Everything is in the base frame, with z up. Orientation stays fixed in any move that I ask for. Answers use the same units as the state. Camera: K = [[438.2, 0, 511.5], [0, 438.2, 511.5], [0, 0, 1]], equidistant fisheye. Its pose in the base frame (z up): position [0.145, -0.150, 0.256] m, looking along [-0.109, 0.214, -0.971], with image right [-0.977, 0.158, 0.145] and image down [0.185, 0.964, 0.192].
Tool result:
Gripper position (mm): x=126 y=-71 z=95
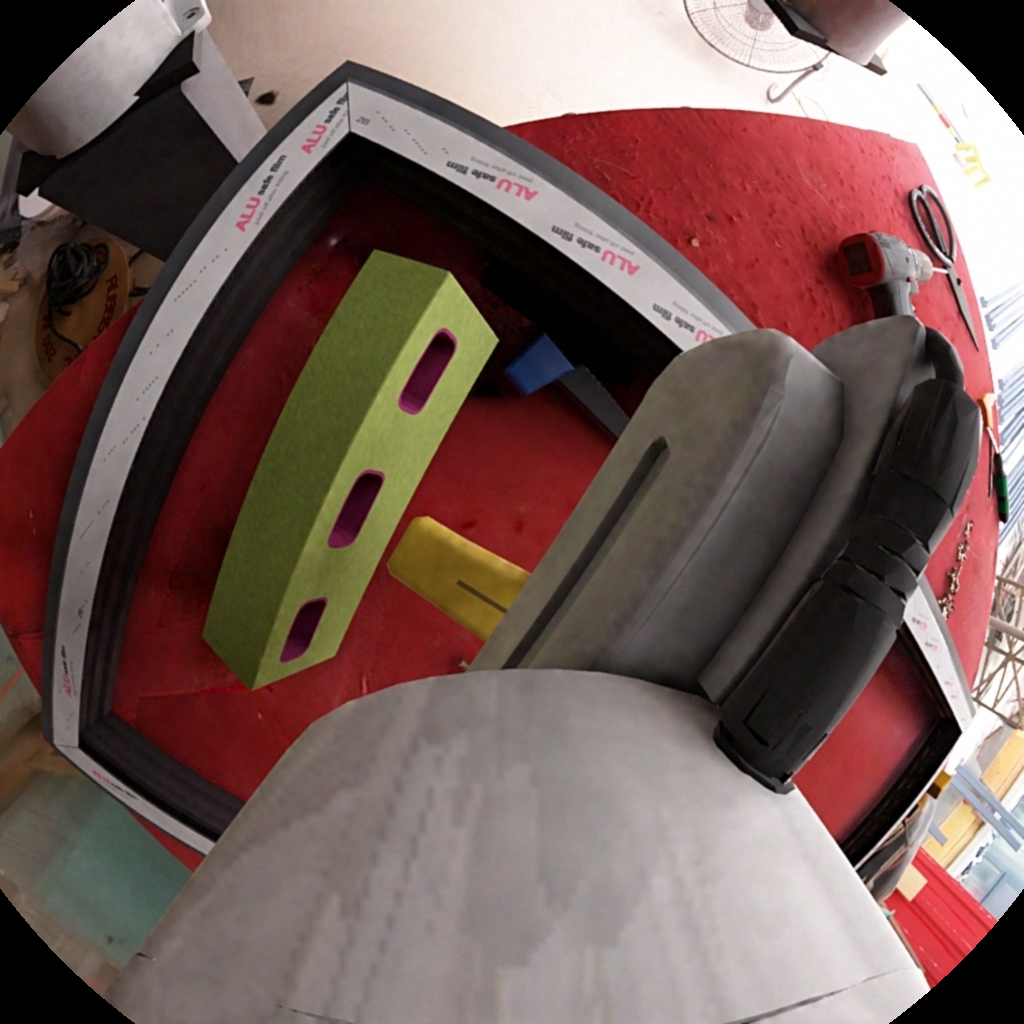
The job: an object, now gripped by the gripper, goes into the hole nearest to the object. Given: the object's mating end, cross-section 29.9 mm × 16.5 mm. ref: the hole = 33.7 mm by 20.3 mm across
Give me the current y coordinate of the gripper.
-71
